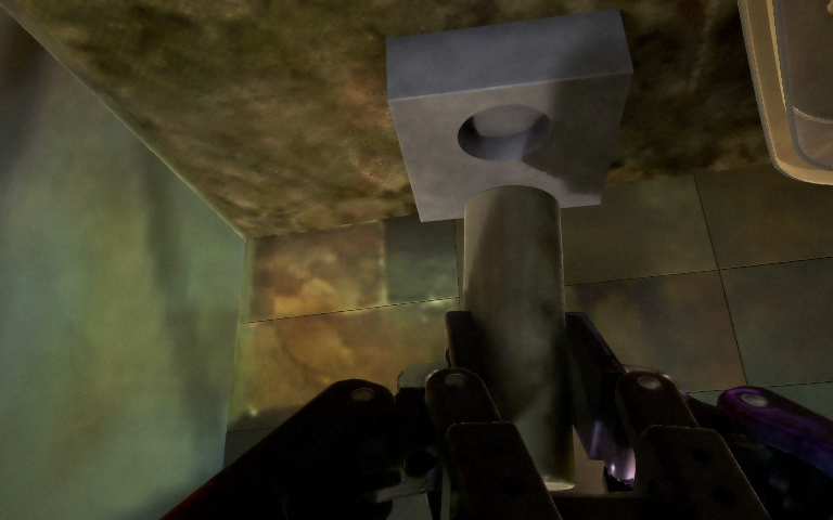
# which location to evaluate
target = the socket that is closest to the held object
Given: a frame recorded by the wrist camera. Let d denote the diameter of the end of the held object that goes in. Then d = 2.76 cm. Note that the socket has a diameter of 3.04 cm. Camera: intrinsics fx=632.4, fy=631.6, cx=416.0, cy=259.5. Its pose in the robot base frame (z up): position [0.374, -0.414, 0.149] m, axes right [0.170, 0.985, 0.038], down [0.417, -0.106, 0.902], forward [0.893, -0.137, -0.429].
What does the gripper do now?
Swing the held object's tail end 5° right, pivoting on its leading end. Move the held object 6.0 mm to the far side. Then slide it straight in.
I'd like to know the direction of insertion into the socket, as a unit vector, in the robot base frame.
[0.00, 0.00, -1.00]
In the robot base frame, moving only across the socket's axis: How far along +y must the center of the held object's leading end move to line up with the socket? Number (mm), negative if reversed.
0.5
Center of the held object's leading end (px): (511, 208)
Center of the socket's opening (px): (504, 134)
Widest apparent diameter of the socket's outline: 95 px
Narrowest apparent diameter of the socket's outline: 55 px
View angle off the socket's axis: 54°
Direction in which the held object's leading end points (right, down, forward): [0.05, -0.90, 0.42]
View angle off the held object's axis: 60°
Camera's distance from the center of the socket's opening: 21.1 cm
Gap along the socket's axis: 31.0 mm
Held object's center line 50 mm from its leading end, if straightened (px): (531, 374)
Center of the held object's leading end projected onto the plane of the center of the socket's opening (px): (501, 123)
